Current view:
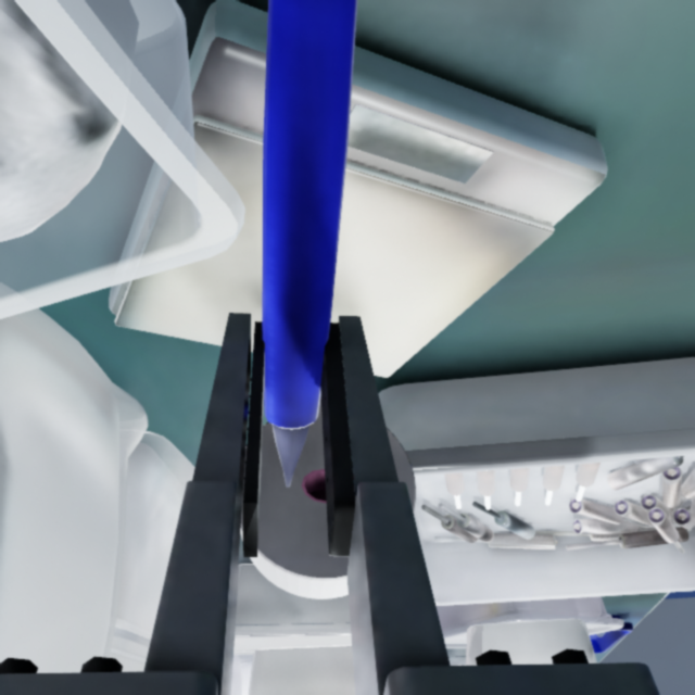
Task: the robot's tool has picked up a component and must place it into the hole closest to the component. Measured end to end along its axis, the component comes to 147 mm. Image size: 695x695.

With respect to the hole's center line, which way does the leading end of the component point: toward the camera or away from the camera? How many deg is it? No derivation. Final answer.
toward, 15°
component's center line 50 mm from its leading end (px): (295, 333)
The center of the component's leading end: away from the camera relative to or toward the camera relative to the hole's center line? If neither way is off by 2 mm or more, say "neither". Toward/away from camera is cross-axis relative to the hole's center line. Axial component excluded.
toward
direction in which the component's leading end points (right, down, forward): [-0.09, 0.68, 0.72]
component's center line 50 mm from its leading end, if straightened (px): (286, 393)
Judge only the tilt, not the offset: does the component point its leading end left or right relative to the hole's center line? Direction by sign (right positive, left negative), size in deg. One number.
-1
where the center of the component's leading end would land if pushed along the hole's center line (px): (288, 512)
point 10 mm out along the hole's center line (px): (326, 473)
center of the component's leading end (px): (287, 486)
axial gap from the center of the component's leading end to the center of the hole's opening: 20.9 mm
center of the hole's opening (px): (325, 486)
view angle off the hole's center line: 18°
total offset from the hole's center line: 11.7 mm
